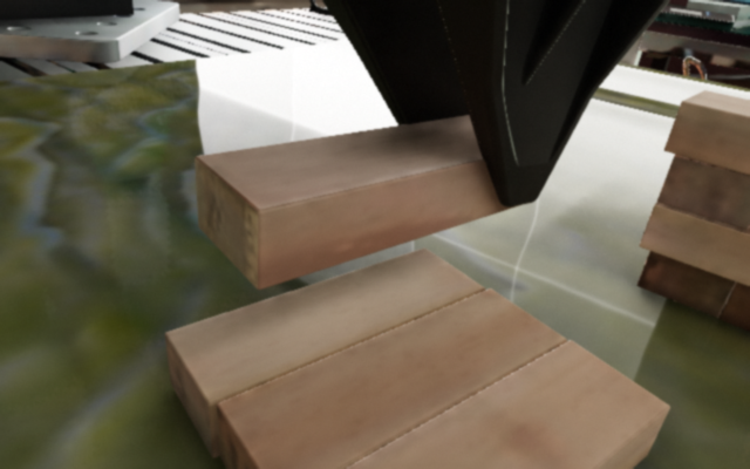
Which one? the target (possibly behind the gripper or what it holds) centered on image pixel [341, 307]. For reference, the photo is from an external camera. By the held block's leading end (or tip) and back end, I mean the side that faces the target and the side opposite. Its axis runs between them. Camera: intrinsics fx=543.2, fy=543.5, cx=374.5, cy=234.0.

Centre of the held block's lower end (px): (385, 213)
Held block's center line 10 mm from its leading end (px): (391, 170)
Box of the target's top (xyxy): [161, 245, 488, 407]
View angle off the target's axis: 53°
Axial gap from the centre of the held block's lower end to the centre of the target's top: 24.6 mm
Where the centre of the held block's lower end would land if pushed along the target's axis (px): (375, 304)
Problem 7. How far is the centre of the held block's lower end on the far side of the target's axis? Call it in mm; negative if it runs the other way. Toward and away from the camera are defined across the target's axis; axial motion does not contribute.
2.5
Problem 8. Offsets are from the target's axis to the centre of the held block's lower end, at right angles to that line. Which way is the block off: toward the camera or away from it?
Away from the camera, 2.5 mm.
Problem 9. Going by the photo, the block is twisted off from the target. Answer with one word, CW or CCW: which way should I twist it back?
CW
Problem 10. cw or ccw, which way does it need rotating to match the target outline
cw
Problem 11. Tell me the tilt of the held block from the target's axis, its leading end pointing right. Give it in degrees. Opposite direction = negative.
-1
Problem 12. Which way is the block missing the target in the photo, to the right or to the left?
It's missing it to the right.
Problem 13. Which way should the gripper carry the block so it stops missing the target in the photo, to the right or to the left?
It should carry it to the left.
